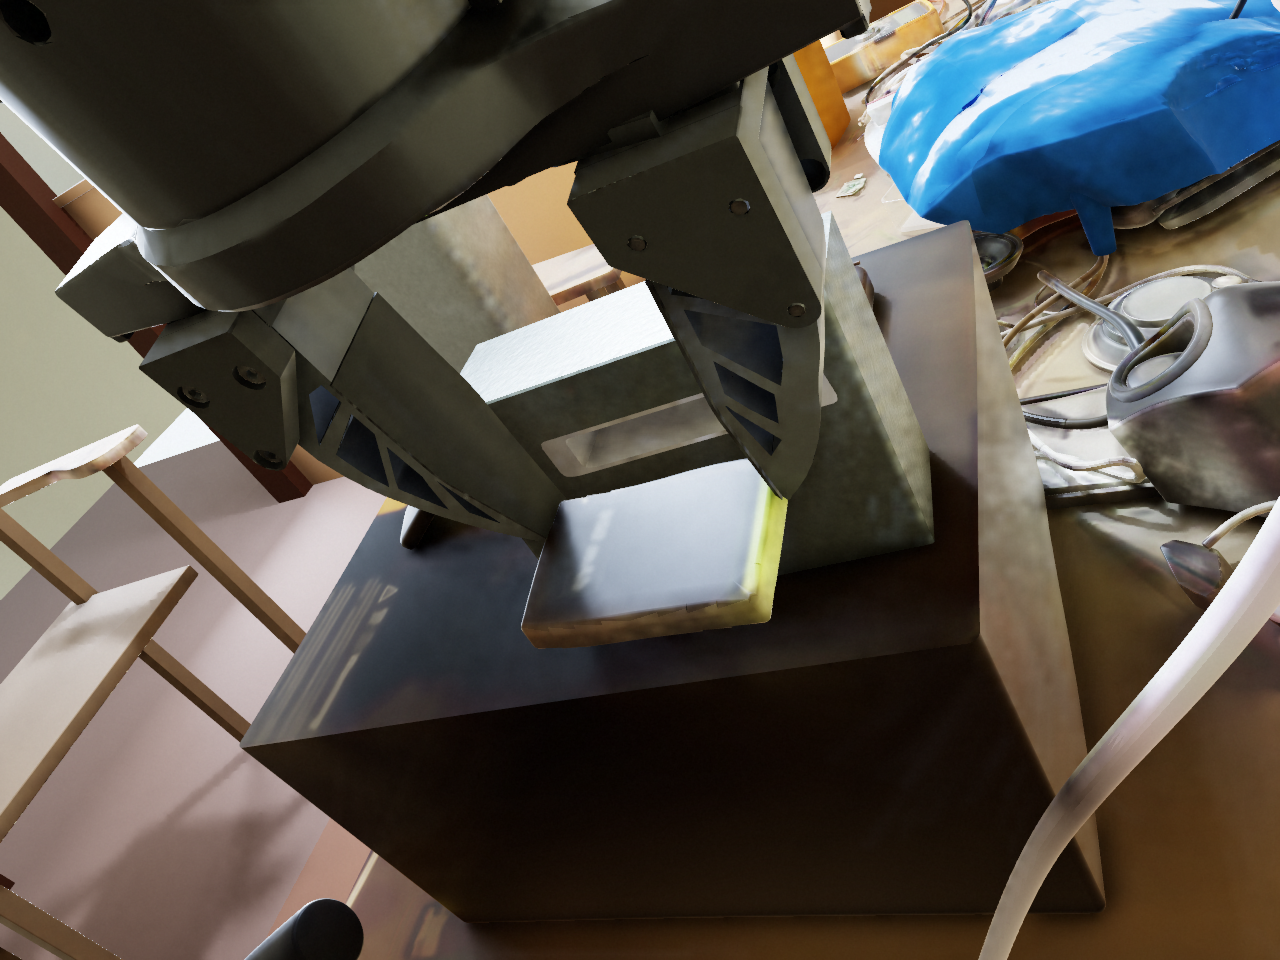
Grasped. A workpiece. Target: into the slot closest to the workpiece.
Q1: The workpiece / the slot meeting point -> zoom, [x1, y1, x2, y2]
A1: [400, 290, 890, 780]
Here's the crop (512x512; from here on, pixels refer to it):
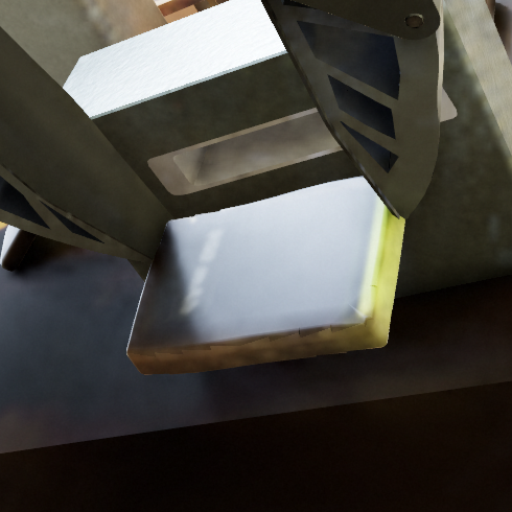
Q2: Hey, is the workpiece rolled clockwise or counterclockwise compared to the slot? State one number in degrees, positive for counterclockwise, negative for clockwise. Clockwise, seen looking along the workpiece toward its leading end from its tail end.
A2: -1
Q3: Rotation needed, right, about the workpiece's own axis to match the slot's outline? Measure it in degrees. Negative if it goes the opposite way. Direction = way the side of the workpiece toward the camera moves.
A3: -1
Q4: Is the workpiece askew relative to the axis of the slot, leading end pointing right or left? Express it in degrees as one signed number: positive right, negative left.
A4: -5
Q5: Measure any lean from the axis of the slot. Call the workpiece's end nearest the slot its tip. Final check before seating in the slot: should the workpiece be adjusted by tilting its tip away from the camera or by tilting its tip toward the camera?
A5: It should be adjusted by tilting its tip 7° away from the camera.
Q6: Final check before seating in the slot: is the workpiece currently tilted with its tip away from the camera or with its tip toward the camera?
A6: It is tilted with its tip 7° toward the camera.
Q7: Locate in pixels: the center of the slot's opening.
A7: (293, 139)
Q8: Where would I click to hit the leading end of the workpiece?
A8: (277, 202)
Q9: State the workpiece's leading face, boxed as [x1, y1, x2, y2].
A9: [167, 168, 382, 233]
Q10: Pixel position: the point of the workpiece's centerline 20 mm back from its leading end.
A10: (265, 277)
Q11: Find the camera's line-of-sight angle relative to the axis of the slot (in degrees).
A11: 39°
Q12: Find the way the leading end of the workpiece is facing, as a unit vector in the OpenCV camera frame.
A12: [0.13, -0.75, 0.64]
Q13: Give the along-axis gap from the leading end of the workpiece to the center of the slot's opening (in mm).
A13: 22.0 mm
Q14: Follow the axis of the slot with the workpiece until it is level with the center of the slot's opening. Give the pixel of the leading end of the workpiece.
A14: (293, 140)
